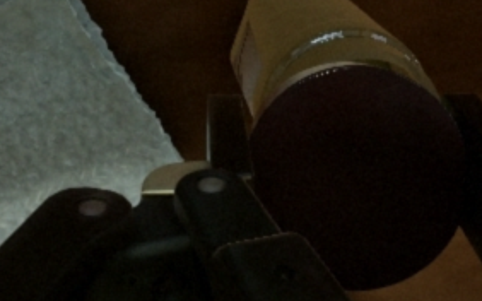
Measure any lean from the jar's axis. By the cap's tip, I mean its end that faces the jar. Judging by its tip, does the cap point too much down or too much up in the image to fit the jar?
down
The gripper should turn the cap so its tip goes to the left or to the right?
So the tip goes to the left.
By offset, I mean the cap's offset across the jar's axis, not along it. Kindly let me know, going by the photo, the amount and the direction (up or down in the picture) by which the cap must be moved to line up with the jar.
Up, 2.5 mm
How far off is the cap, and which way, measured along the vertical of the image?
2.5 mm toward the bottom
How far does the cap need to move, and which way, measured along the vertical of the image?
2.5 mm toward the top
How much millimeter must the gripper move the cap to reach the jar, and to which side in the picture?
6.7 mm to the right
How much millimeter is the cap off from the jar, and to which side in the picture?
6.7 mm to the left
